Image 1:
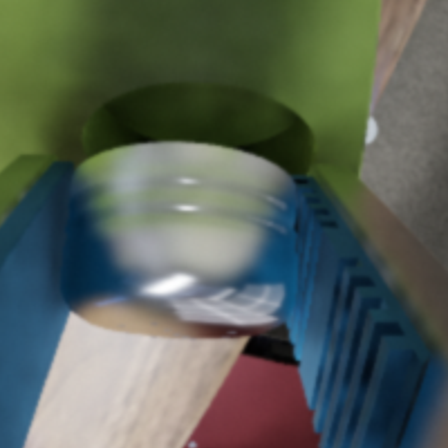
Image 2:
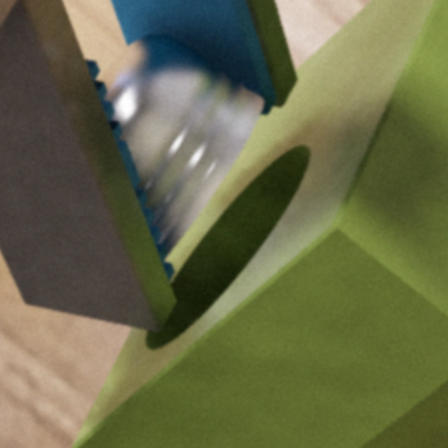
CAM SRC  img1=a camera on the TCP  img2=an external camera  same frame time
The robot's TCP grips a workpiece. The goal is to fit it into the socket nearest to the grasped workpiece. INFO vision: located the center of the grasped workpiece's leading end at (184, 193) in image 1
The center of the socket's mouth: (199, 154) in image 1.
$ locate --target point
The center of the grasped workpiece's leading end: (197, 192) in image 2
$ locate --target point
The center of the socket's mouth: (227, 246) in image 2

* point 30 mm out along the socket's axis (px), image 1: (187, 338)
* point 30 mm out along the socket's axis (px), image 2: (67, 121)
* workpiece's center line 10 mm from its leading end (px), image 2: (141, 153)
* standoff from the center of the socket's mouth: 8.9 mm
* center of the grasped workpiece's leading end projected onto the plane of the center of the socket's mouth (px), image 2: (243, 229)
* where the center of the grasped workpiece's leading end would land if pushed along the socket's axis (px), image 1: (187, 142)
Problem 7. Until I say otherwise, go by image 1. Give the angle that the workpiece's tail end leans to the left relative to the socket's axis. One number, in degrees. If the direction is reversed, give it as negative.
-1
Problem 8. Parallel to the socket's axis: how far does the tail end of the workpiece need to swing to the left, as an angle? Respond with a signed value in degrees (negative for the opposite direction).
+1
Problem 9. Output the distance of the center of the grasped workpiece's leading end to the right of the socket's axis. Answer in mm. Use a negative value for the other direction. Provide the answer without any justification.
-2.0
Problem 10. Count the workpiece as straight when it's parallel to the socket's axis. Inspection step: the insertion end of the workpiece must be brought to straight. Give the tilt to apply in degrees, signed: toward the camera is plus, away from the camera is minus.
-5°
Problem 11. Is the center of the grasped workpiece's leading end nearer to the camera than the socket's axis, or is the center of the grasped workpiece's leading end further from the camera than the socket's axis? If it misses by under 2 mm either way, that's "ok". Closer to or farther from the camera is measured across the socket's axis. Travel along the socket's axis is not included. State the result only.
nearer
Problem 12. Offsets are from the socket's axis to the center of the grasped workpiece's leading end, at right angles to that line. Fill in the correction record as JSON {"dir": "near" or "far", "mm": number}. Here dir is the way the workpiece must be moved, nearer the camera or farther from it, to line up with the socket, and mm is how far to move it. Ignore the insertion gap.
{"dir": "far", "mm": 3.4}
